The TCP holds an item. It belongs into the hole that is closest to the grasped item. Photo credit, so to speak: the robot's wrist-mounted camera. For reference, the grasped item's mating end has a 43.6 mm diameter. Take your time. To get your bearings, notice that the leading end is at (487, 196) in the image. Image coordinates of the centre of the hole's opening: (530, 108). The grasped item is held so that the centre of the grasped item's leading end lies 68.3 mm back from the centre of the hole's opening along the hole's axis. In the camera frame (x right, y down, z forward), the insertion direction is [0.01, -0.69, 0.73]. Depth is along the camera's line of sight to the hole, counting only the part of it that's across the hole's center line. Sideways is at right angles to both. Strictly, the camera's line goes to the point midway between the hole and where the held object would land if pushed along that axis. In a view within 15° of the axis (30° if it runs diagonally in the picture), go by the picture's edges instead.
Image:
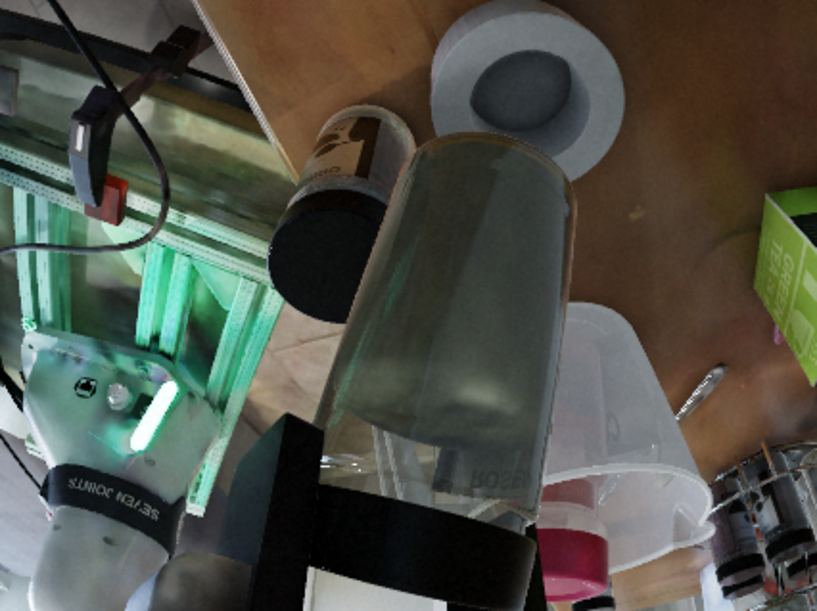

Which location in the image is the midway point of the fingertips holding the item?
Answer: (395, 488)
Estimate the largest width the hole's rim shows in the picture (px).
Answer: 121 px
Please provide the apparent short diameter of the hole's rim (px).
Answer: 111 px
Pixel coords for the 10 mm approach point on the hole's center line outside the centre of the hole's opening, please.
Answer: (535, 118)
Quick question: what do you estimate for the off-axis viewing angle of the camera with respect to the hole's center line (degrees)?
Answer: 23°
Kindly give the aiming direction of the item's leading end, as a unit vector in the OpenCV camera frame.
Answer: [0.23, -0.85, 0.48]
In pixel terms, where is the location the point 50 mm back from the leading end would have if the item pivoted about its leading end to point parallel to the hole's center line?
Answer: (511, 345)
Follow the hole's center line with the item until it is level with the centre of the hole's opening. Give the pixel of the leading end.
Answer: (469, 101)
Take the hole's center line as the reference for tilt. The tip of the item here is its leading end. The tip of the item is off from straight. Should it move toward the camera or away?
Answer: away
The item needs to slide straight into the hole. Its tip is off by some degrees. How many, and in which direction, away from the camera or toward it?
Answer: 12 degrees, toward the camera.
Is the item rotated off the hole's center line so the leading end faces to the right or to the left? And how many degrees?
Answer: right, 18°
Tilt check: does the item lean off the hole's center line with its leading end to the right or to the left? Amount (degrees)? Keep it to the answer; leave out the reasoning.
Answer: right, 18°
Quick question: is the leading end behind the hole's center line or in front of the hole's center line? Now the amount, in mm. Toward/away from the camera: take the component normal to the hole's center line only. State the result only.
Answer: in front, 9.5 mm
